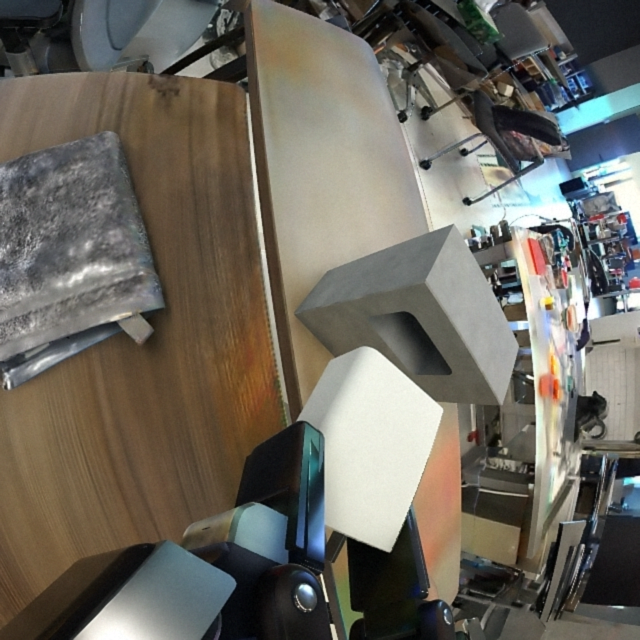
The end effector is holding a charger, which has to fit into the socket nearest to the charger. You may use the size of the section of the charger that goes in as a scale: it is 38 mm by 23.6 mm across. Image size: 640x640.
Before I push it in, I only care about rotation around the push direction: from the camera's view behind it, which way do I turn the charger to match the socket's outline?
Clockwise
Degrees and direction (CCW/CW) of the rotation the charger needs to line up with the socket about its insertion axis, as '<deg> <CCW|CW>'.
11 CW
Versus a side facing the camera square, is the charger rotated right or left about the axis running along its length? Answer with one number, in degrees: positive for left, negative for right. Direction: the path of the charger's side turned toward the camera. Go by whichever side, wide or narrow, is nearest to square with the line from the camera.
-32
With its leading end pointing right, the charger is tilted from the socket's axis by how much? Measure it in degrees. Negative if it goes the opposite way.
-6
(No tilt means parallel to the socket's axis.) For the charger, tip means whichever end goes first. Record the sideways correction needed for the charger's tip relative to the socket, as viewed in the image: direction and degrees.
Right, 6°
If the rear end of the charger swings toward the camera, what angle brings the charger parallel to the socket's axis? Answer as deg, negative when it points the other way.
-4
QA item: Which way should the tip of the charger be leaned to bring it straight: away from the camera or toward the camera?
The tip should be leaned 4° toward the camera.
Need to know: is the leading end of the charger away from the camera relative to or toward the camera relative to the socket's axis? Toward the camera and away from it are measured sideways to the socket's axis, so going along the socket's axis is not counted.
Toward
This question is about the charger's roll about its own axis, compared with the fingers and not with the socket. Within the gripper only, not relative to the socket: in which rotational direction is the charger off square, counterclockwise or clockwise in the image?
Counterclockwise
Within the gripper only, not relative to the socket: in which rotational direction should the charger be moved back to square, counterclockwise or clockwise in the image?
Clockwise
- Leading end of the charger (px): x=388, y=386
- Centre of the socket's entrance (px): x=411, y=346
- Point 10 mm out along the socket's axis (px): x=401, y=365
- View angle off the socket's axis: 58°
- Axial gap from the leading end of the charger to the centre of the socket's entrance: 30.3 mm
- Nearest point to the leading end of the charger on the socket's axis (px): x=378, y=406
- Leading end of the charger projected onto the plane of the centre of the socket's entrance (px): x=423, y=319
